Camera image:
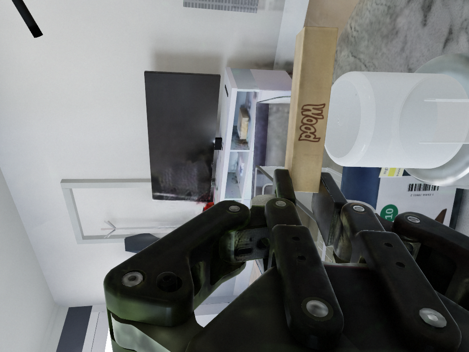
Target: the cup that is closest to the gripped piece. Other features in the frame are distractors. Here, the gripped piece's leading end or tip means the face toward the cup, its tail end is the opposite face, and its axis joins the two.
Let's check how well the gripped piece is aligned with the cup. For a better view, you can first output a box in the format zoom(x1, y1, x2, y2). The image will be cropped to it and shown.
zoom(220, 0, 460, 240)
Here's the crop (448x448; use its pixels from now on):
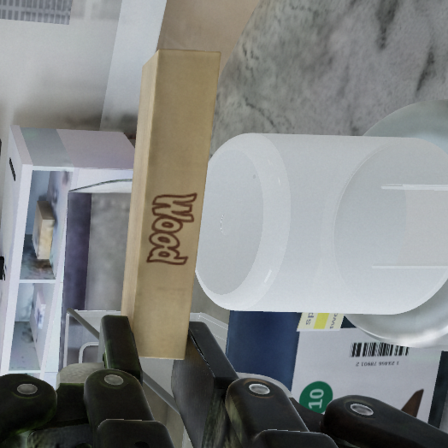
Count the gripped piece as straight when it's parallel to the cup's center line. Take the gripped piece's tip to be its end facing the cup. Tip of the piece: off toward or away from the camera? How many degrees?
Toward, 11.4°
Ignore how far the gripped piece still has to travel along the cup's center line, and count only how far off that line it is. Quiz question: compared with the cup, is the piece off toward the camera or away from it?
Away from it
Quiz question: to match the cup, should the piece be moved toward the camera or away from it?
Toward it
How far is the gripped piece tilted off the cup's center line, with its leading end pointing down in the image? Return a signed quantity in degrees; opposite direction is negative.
0.9
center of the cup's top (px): (223, 223)
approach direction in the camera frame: [0.98, 0.00, 0.17]
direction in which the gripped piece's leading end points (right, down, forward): [1.00, 0.05, -0.02]
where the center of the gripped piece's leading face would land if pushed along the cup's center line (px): (211, 213)
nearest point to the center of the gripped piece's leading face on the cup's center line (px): (201, 222)
